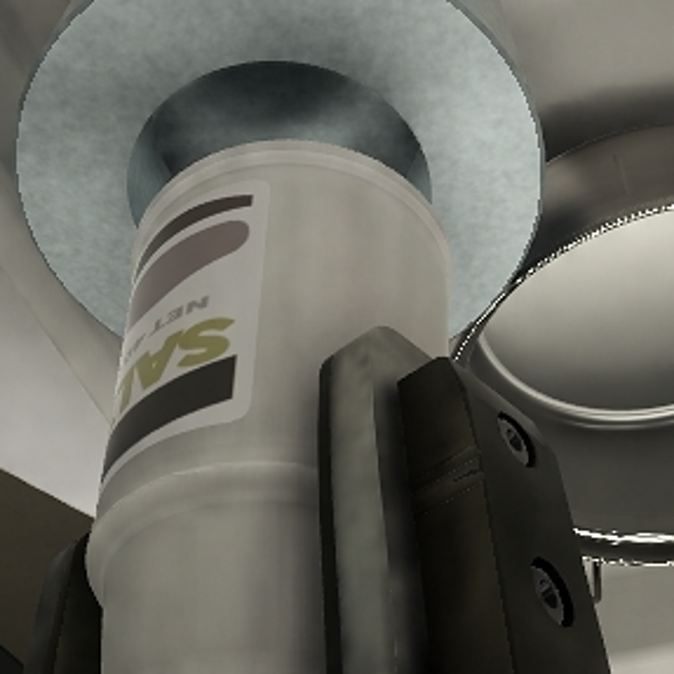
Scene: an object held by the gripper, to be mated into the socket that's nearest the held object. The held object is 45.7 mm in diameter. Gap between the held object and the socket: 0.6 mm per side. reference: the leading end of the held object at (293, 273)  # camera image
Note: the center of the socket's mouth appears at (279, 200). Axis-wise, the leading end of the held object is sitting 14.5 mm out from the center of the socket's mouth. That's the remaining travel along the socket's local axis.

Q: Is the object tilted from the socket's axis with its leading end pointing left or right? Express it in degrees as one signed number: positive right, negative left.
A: 0
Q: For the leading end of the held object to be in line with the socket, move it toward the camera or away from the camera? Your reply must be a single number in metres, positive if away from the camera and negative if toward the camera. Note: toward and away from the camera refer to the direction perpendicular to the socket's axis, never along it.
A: -0.003
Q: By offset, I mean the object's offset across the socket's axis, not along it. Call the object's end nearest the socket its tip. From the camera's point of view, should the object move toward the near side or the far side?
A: Toward the near side.
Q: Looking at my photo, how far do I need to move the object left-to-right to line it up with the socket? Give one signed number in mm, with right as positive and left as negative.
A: -3 mm
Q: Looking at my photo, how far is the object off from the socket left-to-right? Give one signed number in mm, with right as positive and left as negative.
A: +3 mm
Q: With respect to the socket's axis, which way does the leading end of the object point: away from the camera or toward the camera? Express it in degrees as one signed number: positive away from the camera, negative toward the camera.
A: -2
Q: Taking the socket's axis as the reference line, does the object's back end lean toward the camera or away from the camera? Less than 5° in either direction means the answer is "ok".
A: ok
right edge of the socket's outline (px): (429, 213)
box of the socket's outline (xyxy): [127, 61, 430, 316]
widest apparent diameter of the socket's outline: 305 px
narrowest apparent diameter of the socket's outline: 254 px
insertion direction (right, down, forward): [0.01, -0.59, 0.80]
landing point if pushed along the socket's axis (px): (297, 216)
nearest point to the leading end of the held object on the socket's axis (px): (273, 256)
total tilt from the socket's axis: 2°
